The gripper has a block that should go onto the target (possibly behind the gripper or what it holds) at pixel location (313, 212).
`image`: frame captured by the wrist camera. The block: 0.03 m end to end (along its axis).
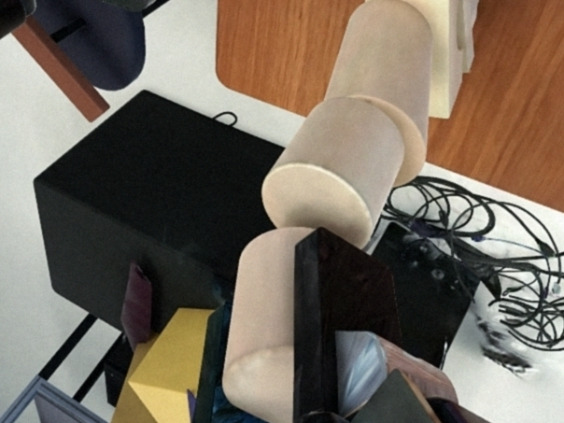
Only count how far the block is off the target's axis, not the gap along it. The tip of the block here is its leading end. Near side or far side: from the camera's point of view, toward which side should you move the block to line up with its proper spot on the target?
Near side
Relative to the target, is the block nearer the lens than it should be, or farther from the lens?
Farther
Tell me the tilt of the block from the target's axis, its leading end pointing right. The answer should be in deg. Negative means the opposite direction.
-20
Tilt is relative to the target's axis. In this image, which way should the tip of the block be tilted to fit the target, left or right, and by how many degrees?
Right, 20 degrees
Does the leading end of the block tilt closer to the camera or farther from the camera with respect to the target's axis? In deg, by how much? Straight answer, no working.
8 deg farther
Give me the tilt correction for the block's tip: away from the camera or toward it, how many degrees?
Toward the camera, 8°
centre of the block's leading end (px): [298, 268]
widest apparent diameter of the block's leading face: 120 px
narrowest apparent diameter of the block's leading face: 80 px
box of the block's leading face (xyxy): [239, 225, 359, 306]
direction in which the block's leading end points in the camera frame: [0.09, -0.53, 0.84]
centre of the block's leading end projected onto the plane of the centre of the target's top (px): [311, 244]
